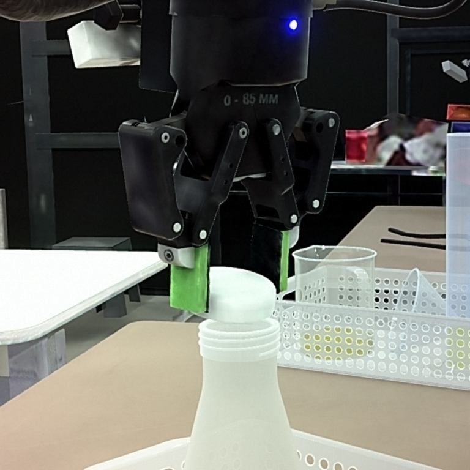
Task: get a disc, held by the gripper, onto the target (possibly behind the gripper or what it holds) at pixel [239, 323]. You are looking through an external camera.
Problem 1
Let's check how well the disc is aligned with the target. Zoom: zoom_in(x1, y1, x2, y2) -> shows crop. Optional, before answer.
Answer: zoom_in(120, 200, 320, 400)
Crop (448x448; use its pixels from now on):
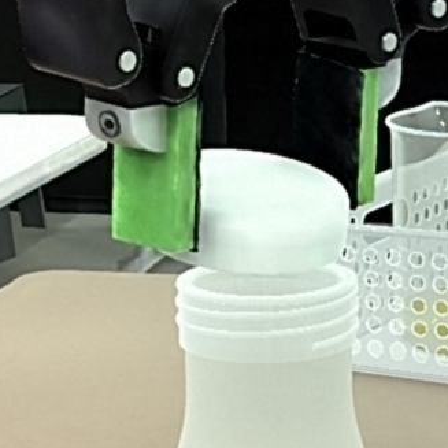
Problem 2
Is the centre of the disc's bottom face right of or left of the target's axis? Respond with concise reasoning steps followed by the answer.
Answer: Leading end at (240, 236), target at (267, 276)
Gap along the axis ≈ 8.2 mm
Pushed straight on, it lands at (241, 267)
Its miss has a component of 25.2 px left
Scale that way ≈ 3.99 px/mm
Offset = 25.2 / 3.99 = 6.3 mm
=> left
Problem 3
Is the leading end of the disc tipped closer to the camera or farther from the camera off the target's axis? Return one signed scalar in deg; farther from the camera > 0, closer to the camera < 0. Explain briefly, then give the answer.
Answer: If it were straight, the disc would be seen about 78° from end-on
It's seen about 69° from end-on
Its rear end leans 78 - 69 = 9° closer to the camera, so its leading end points farther from the camera
=> 9
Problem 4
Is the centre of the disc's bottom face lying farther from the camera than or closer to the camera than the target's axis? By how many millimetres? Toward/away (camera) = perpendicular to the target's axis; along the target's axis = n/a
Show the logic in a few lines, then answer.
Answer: Leading end at (240, 236), target at (267, 276)
Gap along the axis ≈ 8.2 mm
Pushed straight on, it lands at (241, 267)
Its miss has a component of 9.9 px farther from the camera
Scale that way ≈ 0.91 px/mm
Offset = 9.9 / 0.91 = 10.9 mm
=> farther, 10.9 mm
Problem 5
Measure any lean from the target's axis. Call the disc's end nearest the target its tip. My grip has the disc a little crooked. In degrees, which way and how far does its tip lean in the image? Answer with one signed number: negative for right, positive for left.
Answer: 7°
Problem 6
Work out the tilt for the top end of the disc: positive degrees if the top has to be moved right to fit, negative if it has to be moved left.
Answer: -7°
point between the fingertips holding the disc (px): (245, 236)
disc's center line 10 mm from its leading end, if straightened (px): (239, 197)
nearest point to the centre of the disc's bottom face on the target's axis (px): (266, 244)
